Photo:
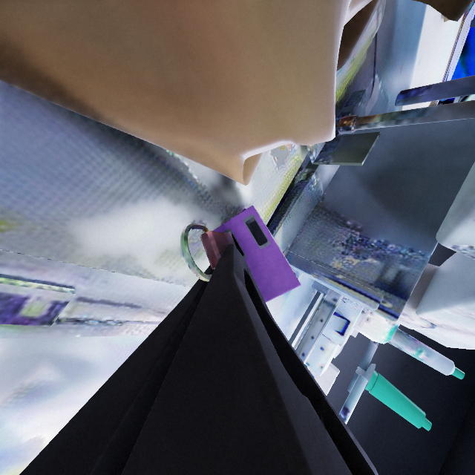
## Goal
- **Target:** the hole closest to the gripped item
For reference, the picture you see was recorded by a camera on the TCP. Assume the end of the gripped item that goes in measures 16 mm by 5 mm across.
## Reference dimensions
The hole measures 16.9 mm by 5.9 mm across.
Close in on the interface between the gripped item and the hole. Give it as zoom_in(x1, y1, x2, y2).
zoom_in(170, 190, 270, 290)
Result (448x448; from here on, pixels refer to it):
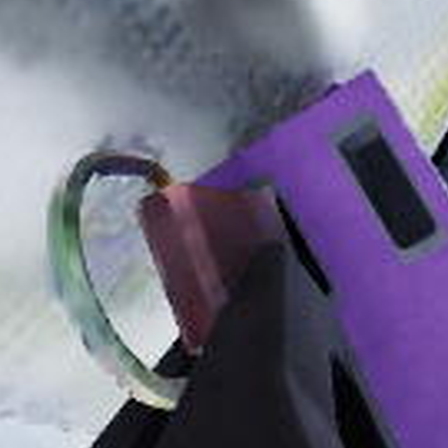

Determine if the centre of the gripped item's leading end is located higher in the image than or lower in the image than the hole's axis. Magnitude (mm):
lower, 0.5 mm

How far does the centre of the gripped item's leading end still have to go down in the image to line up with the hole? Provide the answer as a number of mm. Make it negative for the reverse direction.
-0.5

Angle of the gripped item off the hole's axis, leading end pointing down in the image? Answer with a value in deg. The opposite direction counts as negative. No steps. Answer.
1

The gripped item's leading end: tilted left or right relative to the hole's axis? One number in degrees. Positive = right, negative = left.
4

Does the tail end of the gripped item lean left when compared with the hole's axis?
yes

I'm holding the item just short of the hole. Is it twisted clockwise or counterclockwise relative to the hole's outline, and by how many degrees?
Clockwise, 8 degrees.

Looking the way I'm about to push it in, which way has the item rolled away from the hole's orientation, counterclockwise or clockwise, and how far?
Clockwise, 8°.

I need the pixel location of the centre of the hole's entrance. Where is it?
(284, 247)

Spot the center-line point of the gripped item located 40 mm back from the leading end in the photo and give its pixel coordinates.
(115, 280)

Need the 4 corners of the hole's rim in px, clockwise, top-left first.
(236, 205), (271, 183), (334, 291), (297, 312)

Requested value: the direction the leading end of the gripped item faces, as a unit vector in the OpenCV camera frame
[0.29, 0.00, 0.96]

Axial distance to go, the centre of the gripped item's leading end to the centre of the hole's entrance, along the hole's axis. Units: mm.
Unclear when looking along the axis: probably 0 to 10 mm. A side view would settle it.

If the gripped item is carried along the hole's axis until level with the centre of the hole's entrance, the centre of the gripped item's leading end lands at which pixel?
(283, 251)

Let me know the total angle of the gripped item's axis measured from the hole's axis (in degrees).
4°
